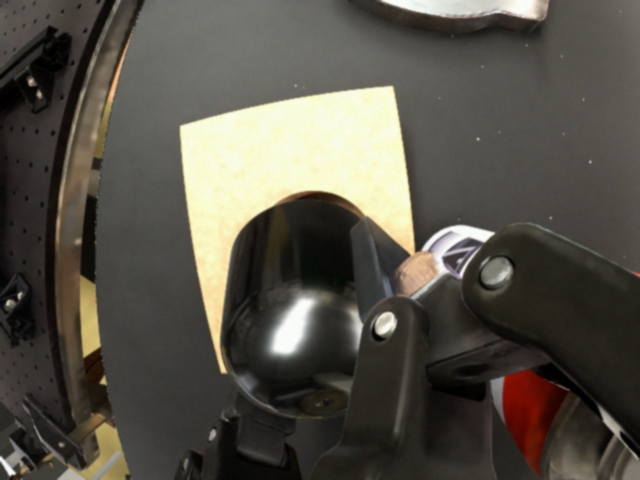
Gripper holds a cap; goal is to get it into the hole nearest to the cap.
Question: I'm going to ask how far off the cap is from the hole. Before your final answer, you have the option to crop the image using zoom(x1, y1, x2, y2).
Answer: zoom(100, 120, 460, 480)
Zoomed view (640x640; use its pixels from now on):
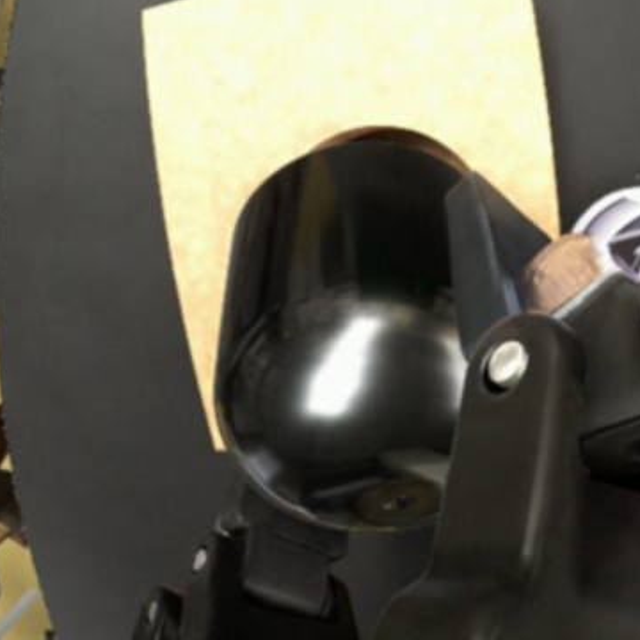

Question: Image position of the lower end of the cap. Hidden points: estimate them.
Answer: (364, 259)

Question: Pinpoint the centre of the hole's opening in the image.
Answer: (379, 241)

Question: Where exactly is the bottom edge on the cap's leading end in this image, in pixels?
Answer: (360, 347)

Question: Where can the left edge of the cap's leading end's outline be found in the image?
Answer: (234, 273)

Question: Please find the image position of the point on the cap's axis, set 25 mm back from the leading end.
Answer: (376, 354)

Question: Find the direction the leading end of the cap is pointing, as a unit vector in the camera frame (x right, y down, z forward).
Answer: [-0.12, -0.57, 0.82]

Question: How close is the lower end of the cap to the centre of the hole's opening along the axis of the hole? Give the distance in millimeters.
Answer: Unclear when looking along the axis: about 13 to 27 mm. A look from the side would help.

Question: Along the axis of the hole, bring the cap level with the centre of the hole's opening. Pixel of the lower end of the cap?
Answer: (378, 240)

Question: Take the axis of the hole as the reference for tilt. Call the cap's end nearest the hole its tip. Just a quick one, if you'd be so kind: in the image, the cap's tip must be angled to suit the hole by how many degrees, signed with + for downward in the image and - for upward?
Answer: +27°

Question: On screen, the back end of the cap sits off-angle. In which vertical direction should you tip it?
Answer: Up

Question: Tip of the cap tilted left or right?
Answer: Left

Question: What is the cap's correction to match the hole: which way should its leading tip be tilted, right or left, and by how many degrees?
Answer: Right, 12 degrees
